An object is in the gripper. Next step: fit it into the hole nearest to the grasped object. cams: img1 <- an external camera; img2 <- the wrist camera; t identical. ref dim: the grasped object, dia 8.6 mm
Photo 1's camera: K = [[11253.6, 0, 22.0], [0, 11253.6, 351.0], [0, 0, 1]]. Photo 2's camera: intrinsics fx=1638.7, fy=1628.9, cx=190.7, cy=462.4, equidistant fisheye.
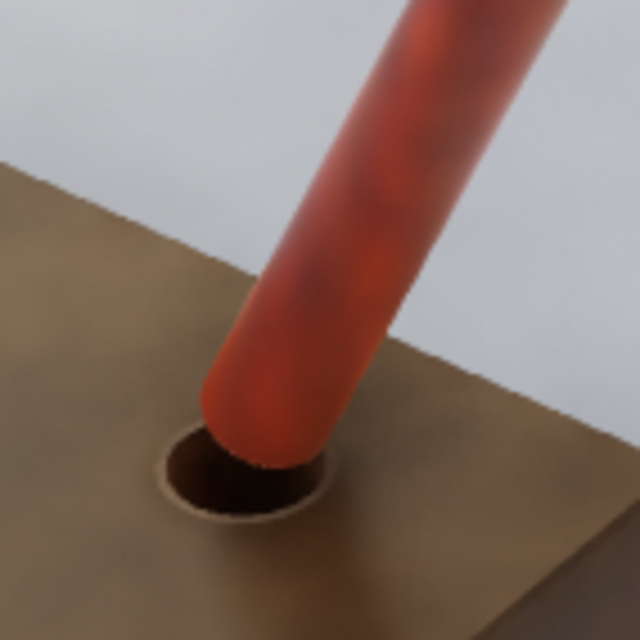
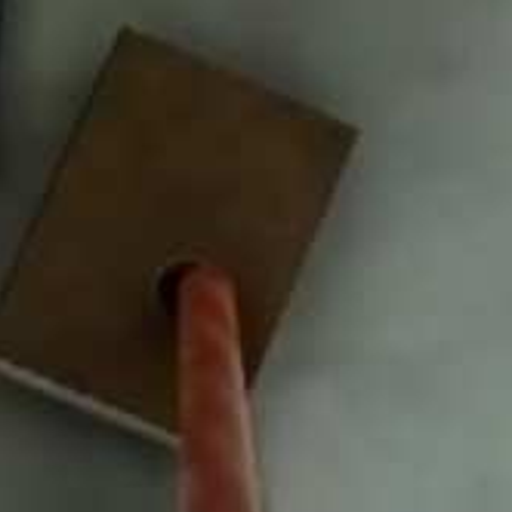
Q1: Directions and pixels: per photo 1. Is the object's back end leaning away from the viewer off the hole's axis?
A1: no

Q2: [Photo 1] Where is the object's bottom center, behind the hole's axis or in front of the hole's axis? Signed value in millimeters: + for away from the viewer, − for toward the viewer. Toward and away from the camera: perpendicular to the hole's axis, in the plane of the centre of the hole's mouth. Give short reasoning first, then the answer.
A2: Bottom at (261, 417), hole at (246, 466)
Gap along the axis ≈ 1.7 mm
Pushed straight in, it lands at (263, 439)
Its miss has a component of 26.2 px away from the viewer
Scale that way ≈ 9.81 px/mm
Offset = 26.2 / 9.81 = 2.7 mm
So: 2.7
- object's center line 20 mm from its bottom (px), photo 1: (367, 222)
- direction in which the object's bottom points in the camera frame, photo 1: [-0.31, 0.60, 0.74]
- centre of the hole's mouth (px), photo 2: (186, 290)
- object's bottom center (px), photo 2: (205, 291)
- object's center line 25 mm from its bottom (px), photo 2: (208, 339)
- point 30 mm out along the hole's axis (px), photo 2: (212, 264)
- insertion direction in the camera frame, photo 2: [-0.12, 0.02, 0.99]
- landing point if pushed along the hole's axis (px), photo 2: (204, 292)
